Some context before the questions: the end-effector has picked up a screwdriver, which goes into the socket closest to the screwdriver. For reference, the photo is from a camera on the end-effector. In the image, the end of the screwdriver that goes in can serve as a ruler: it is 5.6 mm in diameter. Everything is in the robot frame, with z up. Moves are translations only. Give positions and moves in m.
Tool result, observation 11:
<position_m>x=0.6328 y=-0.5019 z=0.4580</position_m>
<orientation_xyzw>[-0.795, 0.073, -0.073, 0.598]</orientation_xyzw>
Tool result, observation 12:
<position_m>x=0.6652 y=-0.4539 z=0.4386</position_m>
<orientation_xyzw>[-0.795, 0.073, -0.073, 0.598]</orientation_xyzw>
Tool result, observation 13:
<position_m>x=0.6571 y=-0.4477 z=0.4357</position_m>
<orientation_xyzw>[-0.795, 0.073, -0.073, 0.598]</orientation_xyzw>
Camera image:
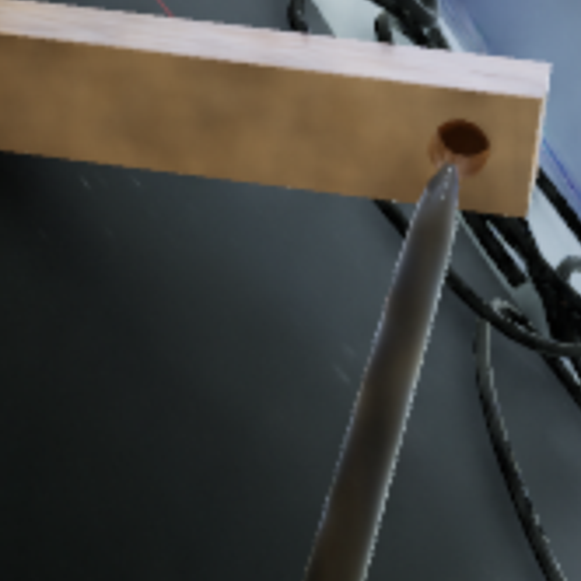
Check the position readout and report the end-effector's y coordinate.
-0.4477

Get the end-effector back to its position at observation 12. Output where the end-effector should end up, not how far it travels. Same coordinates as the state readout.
x=0.6652 y=-0.4539 z=0.4386
